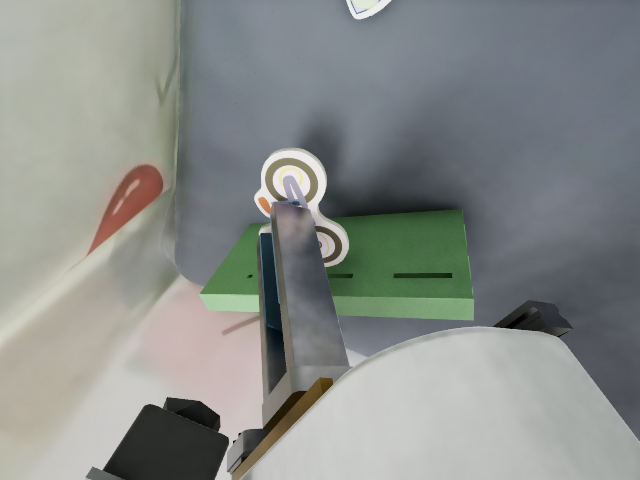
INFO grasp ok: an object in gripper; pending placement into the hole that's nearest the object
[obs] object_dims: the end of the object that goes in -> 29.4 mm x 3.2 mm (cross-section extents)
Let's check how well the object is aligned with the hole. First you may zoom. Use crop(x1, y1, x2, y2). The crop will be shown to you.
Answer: crop(230, 100, 430, 300)
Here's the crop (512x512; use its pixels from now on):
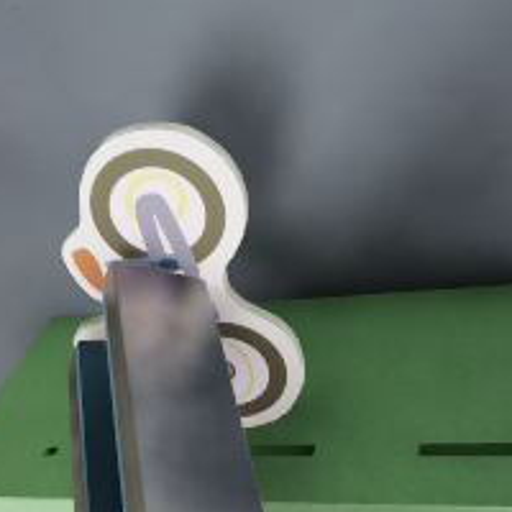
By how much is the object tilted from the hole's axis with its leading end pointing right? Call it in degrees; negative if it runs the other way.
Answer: 1
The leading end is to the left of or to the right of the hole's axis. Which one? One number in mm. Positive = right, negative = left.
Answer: 2
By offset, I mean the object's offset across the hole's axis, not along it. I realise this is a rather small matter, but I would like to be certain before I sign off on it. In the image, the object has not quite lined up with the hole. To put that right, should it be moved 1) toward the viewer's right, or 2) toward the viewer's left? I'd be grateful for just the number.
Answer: 2
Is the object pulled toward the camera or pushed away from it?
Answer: pulled
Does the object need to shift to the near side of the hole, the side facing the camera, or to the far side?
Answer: far
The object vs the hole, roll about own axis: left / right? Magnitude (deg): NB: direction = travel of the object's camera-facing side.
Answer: Right, 6°
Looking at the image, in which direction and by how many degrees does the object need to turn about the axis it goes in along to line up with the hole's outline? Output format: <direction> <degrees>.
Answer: clockwise 6
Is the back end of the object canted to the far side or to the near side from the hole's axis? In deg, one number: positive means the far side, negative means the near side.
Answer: 0
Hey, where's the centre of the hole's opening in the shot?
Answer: (250, 450)
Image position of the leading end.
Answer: (250, 422)
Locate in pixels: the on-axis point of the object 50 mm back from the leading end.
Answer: (184, 225)
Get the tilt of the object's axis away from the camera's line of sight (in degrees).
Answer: 51°
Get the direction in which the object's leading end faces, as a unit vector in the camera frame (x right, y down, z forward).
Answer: [0.26, 0.79, 0.56]
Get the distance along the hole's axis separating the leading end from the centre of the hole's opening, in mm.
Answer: 10 mm
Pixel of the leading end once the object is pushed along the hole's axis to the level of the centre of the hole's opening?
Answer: (260, 456)
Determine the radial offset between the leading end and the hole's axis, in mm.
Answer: 4 mm
